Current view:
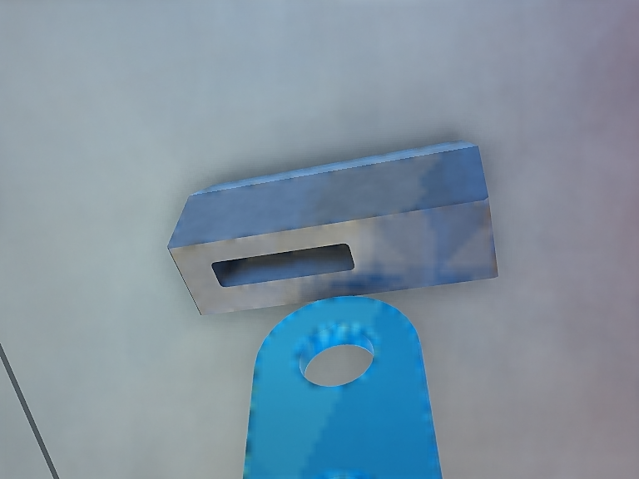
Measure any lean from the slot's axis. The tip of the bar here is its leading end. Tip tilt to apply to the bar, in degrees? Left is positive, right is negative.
-5°
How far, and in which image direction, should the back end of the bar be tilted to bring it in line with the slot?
5° to the left
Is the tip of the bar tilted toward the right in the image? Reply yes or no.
no
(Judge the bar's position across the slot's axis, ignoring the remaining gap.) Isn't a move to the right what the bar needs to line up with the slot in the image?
No
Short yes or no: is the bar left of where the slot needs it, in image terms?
No
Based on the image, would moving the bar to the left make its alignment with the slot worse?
No
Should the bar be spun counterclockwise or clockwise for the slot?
Counterclockwise
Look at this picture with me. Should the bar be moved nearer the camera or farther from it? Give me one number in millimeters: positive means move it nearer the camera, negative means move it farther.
+1.6 mm
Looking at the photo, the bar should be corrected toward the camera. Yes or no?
Yes
